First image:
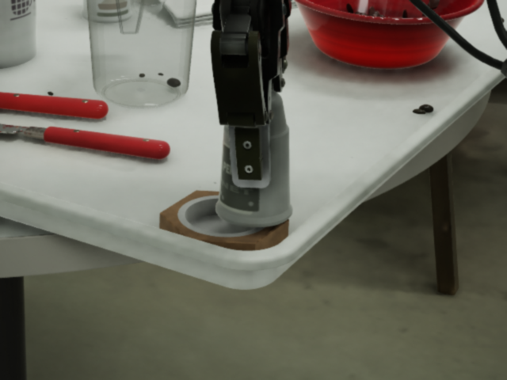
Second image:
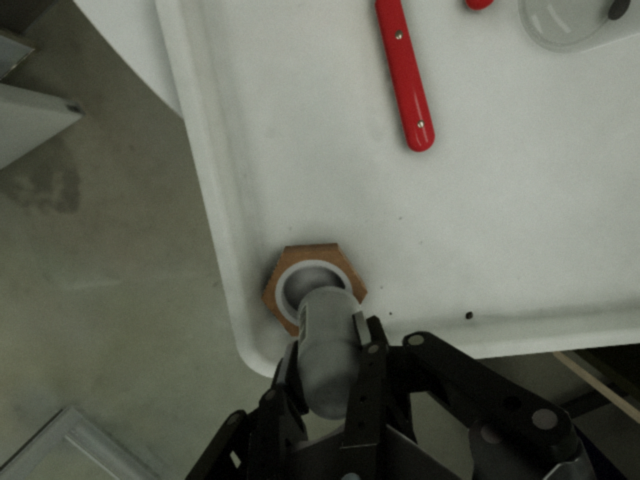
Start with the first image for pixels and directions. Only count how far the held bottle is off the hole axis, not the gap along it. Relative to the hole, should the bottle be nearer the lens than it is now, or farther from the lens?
Nearer

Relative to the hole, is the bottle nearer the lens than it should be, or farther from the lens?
Farther

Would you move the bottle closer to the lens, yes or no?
Yes

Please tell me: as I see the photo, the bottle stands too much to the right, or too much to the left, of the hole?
Too much to the right

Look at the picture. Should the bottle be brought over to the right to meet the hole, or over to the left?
left

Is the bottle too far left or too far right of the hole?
right
